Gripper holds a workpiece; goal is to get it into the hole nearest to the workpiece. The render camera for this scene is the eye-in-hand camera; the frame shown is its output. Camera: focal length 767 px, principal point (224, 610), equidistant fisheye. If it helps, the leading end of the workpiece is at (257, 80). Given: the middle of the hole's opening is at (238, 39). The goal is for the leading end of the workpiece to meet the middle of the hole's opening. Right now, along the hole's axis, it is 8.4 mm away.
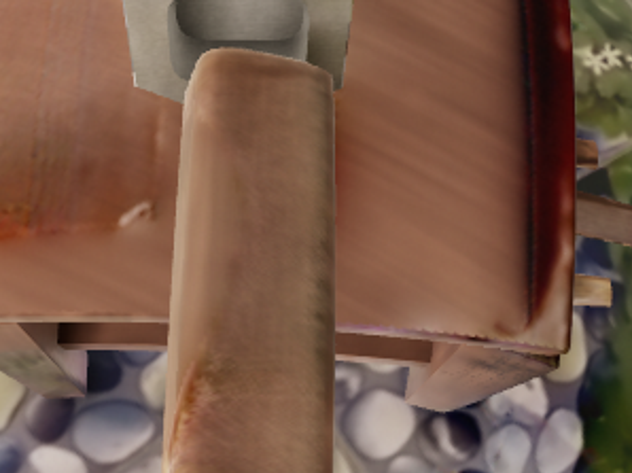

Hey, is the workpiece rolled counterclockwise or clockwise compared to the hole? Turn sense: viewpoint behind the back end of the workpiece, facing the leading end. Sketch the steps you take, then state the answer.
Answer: Across its leading end, its midline runs from (197, 70) to (314, 92)
Matched to the hole, that would run from (196, 80) to (317, 83)
So it's rolled about 16° clockwise
So: Clockwise
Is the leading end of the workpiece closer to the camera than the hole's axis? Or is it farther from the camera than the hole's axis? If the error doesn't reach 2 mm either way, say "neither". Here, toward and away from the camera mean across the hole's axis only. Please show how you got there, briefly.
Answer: Leading end at (257, 80), hole at (238, 39)
Gap along the axis ≈ 8.4 mm
Pushed straight in, it lands at (257, 60)
Its miss has a component of 19.9 px farther from the camera
Scale that way ≈ 3.31 px/mm
Offset = 19.9 / 3.31 = 6.0 mm
So: Farther
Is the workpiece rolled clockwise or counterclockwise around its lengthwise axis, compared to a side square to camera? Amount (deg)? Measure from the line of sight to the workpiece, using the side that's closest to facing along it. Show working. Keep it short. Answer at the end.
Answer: Across its leading end, its midline runs from (197, 70) to (314, 92)
Square to the camera, that would run from (196, 79) to (317, 83)
So it's rolled about 16° clockwise
So: Clockwise, 16 deg
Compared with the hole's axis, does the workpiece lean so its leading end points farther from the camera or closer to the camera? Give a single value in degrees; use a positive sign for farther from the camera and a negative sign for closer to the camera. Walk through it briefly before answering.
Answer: If it were straight, the workpiece would be seen about 38° from end-on
It's seen about 51° from end-on
Its back end leans 51 - 38 = 13° farther from the camera, so its leading end points closer to the camera
So: -13
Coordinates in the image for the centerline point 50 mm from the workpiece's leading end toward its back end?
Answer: (252, 271)
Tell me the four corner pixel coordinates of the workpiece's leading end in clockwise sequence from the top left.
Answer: (210, 38), (332, 63), (297, 119), (186, 99)
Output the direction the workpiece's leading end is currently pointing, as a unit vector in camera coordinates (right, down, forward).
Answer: [0.03, -1.00, -0.01]
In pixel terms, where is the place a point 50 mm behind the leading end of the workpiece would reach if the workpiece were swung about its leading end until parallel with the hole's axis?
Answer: (255, 241)
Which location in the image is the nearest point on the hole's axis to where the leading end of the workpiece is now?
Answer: (237, 60)
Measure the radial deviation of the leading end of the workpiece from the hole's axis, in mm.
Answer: 7.4 mm
